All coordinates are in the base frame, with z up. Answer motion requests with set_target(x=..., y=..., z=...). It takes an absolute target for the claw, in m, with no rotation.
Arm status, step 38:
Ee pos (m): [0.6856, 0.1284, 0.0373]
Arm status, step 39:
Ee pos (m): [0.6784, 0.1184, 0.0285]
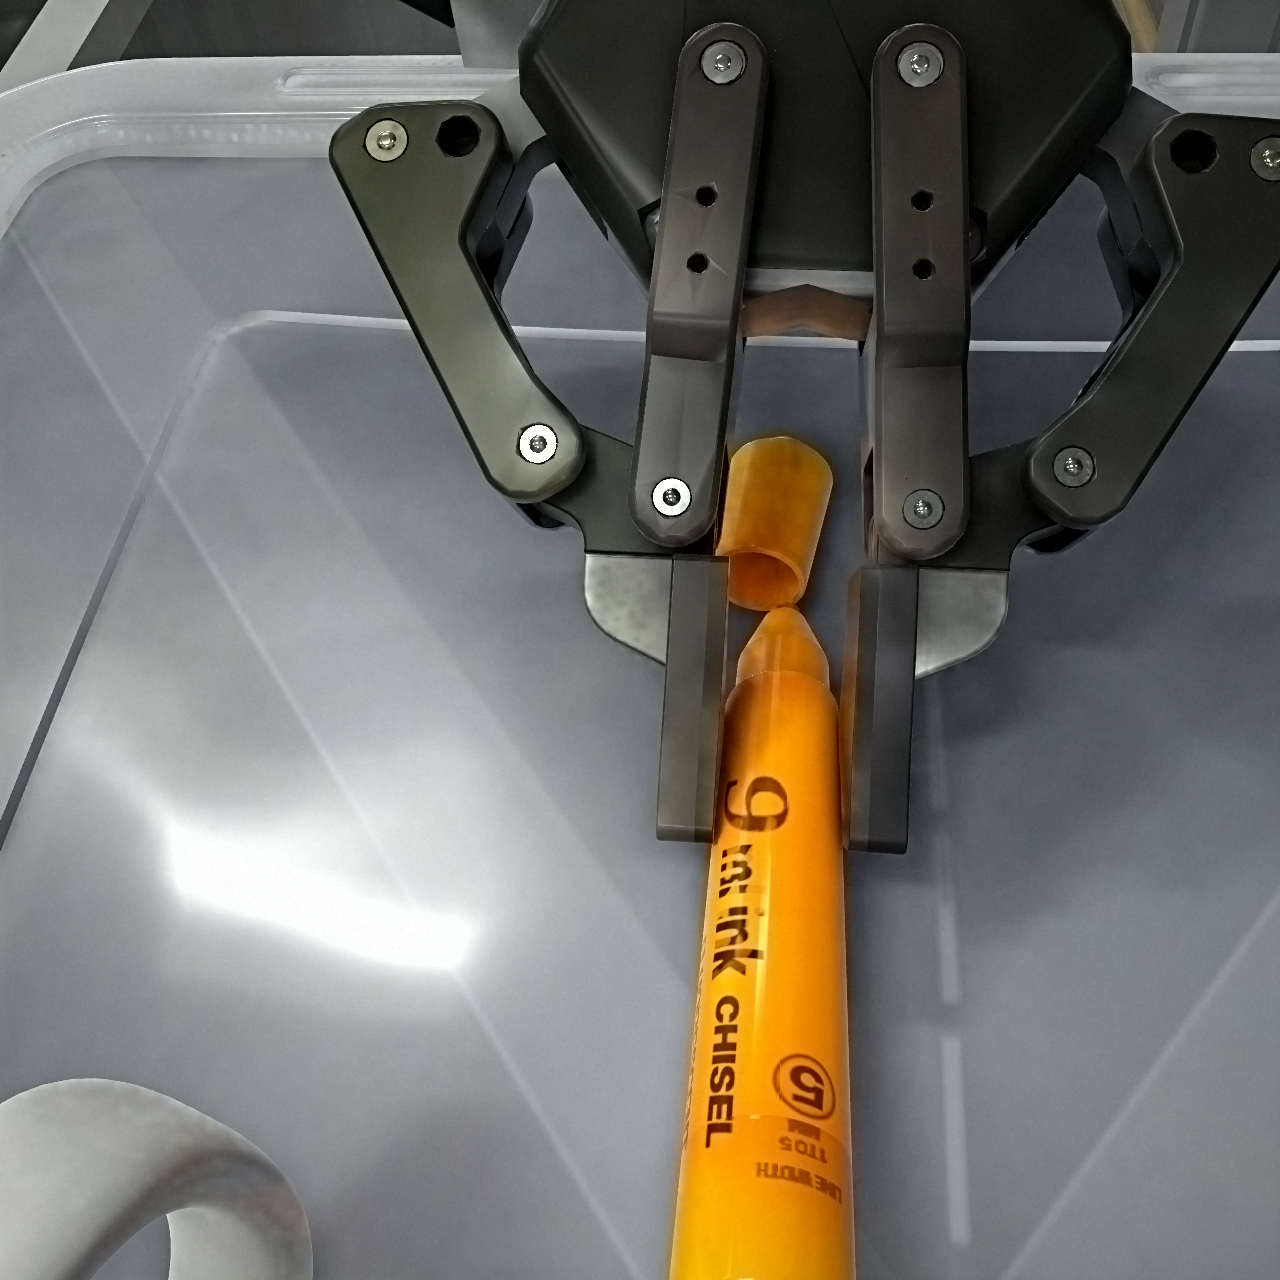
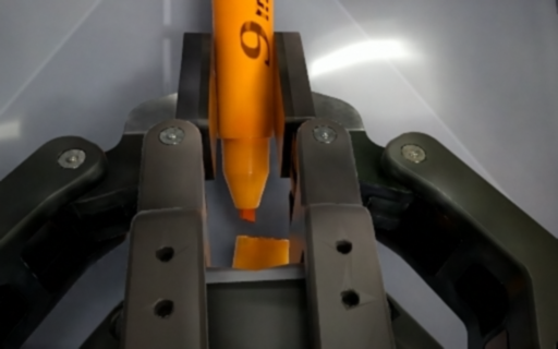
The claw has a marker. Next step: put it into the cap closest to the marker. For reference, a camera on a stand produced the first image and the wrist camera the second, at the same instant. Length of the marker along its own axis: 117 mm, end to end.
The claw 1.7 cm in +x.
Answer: set_target(x=0.6954, y=0.1184, z=0.0285)
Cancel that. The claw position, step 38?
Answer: [0.6856, 0.1284, 0.0373]
